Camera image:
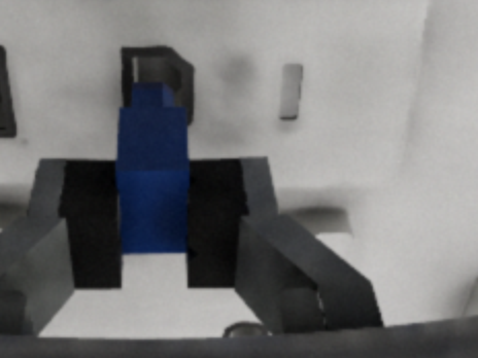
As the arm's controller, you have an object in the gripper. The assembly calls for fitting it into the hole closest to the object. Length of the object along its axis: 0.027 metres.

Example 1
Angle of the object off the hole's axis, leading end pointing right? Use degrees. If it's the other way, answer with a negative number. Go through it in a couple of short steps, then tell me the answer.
Leading end at (153, 115)
20 mm back along its center line: (154, 186)
If it were straight, that would be at (149, 180)
The difference has a component of 5.1 px right
At about 5.65 px/mm, that's 5.1 / 5.65 = 0.9 mm
Its back end leans asin(0.9 / 20) = 3° that way, so its leading end points left
So: -3
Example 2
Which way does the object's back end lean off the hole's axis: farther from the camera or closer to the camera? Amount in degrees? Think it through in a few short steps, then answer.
Leading end at (153, 115)
20 mm back along its center line: (154, 186)
If it were straight, that would be at (149, 180)
The difference has a component of 6.0 px farther from the camera
At about 4.24 px/mm, that's 6.0 / 4.24 = 1.4 mm
Its back end leans asin(1.4 / 20) = 4° that way, so its leading end points closer to the camera
So: 4° farther
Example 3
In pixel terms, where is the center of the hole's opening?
(157, 95)
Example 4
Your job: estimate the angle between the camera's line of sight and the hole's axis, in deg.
34
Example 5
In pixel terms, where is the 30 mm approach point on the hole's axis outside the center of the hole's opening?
(151, 190)
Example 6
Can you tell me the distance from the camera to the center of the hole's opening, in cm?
15.3 cm
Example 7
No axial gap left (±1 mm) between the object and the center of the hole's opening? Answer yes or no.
No
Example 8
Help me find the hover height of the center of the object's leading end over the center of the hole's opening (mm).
7.2
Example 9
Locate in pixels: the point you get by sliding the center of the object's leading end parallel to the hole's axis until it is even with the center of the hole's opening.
(155, 95)
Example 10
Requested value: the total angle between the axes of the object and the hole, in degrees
5
